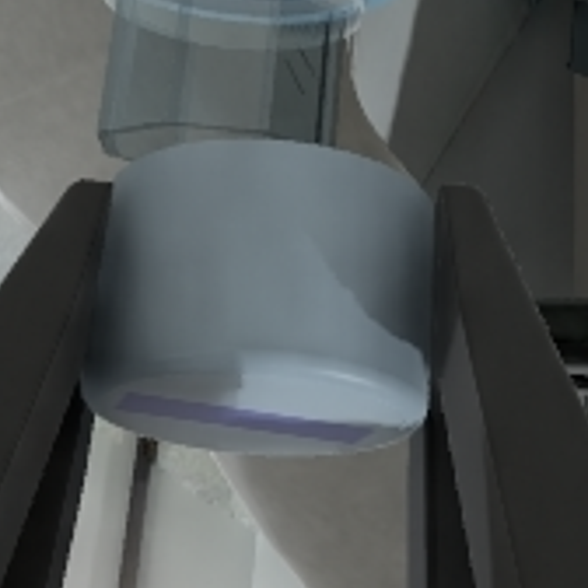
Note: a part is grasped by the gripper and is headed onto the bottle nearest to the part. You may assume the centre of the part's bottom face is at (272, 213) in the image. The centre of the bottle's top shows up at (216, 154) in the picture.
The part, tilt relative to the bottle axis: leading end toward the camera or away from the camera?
away
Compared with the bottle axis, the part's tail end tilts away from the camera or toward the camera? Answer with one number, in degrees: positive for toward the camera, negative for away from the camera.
12.7
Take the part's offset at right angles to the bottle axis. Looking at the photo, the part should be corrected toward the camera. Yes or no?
No
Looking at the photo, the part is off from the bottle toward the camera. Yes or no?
Yes
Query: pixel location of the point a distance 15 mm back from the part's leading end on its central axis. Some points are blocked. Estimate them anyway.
(256, 387)
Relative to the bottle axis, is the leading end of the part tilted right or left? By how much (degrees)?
right, 0.2 degrees
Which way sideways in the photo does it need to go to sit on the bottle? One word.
left
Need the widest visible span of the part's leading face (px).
329 px
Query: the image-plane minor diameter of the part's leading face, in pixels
131 px
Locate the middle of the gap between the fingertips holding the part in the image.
(272, 222)
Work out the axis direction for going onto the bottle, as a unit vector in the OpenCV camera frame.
[0.07, -0.93, 0.37]
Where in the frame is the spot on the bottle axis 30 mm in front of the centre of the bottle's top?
(175, 509)
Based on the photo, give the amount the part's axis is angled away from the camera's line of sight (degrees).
67.0 degrees
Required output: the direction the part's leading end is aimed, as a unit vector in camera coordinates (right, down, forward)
[0.04, -0.83, 0.56]
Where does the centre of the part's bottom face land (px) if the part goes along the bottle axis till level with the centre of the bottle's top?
(278, 149)
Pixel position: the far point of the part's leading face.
(263, 271)
